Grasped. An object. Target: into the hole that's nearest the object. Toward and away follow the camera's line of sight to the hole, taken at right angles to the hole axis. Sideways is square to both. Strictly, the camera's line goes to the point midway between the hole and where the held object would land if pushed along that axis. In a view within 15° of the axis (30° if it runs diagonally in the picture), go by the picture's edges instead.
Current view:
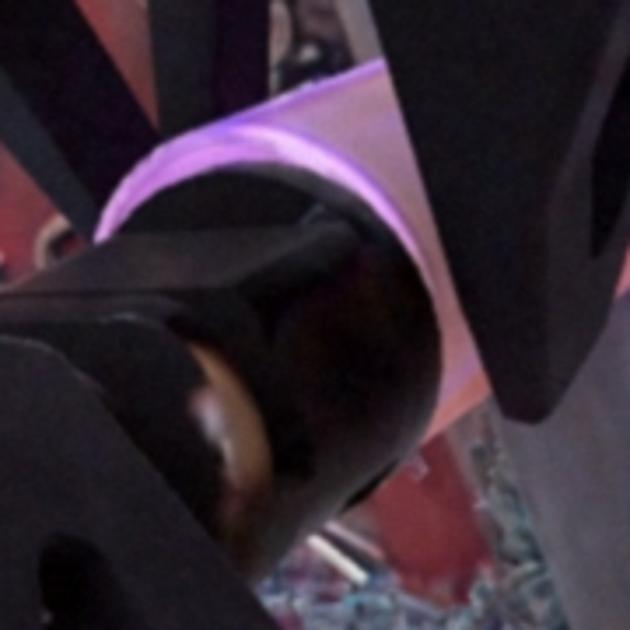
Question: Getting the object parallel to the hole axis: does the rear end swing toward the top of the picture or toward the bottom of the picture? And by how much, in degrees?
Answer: up, 1°
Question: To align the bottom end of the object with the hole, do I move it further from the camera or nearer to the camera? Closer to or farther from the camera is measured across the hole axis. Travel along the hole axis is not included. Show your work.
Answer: Leading end at [277, 333], hole at [248, 323]
Gap along the axis ≈ 3.7 mm
Pushed straight in, it lands at [300, 320]
Its miss has a component of 46.0 px nearer to the camera
Scale that way ≈ 10.84 px/mm
Offset = 46.0 / 10.84 = 4.2 mm
Answer: further
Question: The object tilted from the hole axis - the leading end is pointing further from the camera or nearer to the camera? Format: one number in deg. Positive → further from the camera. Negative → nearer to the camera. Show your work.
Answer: Leading end at [277, 333]
20 mm back along its center line: [142, 417]
If it were straight, that would be at [136, 413]
The difference has a component of 3.4 px nearer to the camera
At about 11.67 px/mm, that's 3.4 / 11.67 = 0.3 mm
Its rear end leans asin(0.3 / 20) = 1° that way, so its leading end points further from the camera
Answer: 1
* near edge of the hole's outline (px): [386, 245]
